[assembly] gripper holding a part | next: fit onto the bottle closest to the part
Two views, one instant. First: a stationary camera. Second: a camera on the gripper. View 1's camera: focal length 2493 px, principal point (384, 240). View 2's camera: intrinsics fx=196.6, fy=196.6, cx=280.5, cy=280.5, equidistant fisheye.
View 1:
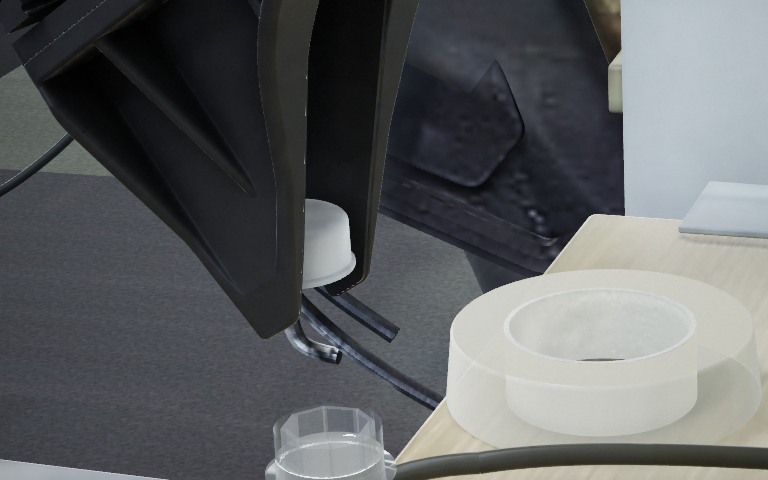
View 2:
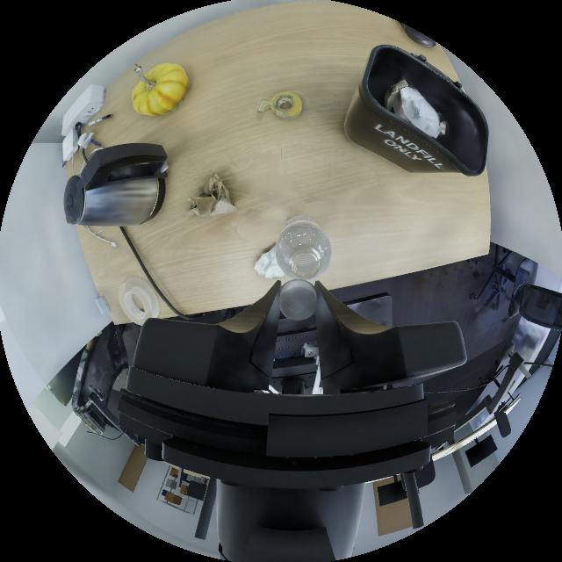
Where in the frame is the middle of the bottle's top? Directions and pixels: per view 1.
(327, 424)
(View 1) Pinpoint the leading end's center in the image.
(293, 266)
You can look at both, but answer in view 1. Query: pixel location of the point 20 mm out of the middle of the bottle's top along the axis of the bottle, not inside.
(322, 344)
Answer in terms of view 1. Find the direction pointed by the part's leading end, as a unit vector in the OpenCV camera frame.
[0.04, 0.93, 0.36]
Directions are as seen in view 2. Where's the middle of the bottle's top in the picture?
(305, 266)
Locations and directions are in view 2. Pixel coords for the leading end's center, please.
(297, 296)
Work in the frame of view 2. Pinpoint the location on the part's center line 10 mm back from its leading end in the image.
(298, 303)
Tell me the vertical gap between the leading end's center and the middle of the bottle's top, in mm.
35.0
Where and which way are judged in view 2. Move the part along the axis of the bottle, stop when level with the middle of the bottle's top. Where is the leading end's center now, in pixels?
(297, 278)
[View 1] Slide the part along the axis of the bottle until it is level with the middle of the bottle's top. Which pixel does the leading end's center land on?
(303, 405)
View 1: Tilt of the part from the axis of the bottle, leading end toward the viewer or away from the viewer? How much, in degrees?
1 degree away
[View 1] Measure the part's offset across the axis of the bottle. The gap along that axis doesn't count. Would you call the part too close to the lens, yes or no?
No
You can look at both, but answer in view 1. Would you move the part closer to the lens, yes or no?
Yes
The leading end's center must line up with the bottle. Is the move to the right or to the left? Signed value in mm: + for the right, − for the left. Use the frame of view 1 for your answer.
+5.3
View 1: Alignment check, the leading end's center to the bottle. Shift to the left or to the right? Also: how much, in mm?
5.3 mm right
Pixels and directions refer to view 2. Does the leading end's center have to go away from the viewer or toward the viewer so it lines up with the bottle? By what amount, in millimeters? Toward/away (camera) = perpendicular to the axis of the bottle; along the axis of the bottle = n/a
10.8 mm toward
